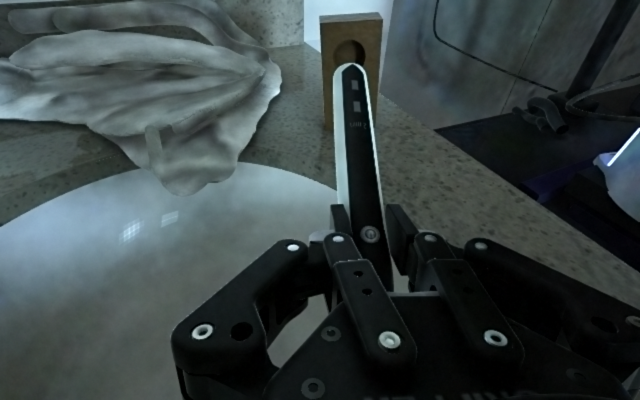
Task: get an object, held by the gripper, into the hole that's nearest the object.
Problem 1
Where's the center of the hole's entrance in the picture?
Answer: (349, 57)

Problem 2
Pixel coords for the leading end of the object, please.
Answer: (349, 75)

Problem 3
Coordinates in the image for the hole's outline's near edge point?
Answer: (344, 40)

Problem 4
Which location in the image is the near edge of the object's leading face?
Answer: (344, 62)

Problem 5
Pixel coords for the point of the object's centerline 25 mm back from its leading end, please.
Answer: (351, 102)

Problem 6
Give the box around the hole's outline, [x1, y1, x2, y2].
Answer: [332, 39, 365, 74]

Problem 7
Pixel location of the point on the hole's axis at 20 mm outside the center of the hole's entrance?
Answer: (351, 66)

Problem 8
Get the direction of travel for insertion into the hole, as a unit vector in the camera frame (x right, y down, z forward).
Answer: [-0.03, -0.67, 0.74]

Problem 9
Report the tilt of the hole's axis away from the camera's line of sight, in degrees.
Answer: 19

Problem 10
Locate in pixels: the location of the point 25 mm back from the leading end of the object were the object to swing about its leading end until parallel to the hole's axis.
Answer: (352, 90)

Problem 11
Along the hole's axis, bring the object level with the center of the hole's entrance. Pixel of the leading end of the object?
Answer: (343, 52)

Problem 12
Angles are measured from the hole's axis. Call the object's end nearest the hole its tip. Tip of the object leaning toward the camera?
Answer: Yes

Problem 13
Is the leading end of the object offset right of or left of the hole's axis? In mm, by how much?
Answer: 3 mm left

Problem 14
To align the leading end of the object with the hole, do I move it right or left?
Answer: right

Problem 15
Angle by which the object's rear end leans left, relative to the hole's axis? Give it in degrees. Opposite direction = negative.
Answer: 6

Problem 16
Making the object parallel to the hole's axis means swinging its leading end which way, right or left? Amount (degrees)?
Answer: 6 degrees left

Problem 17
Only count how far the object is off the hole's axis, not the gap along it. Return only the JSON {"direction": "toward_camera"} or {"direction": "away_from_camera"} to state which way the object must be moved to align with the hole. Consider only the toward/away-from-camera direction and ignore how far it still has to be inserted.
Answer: {"direction": "away_from_camera"}

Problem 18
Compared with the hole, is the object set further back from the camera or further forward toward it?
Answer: Further forward
